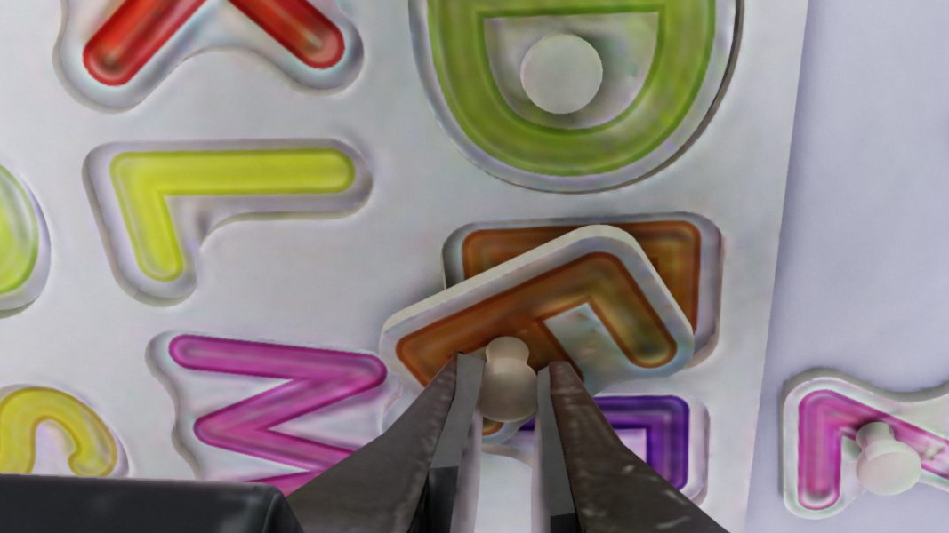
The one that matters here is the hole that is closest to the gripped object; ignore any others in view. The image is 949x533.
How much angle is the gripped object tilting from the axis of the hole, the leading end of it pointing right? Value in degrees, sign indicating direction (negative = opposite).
1
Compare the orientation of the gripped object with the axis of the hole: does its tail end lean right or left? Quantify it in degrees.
1 degree left
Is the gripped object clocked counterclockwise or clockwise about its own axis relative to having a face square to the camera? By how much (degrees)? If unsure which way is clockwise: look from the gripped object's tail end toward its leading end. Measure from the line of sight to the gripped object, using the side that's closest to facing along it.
31 degrees counterclockwise
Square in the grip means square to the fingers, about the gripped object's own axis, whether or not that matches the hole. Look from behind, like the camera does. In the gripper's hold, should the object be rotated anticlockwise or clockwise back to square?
It should be rotated clockwise by 34 degrees.
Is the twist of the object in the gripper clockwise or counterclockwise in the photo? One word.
counterclockwise
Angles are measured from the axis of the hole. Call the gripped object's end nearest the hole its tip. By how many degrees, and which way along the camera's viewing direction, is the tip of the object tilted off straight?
6° toward the camera
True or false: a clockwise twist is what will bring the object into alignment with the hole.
True
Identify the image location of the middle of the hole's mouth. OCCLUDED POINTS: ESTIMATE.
(581, 299)
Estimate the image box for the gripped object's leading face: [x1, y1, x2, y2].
[383, 224, 690, 431]
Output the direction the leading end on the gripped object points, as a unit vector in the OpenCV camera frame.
[0.05, -0.62, 0.79]
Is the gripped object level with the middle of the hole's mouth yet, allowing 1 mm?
no
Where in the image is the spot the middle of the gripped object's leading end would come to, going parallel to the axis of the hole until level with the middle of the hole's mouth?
(535, 299)
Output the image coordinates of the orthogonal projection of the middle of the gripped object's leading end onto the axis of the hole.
(584, 337)
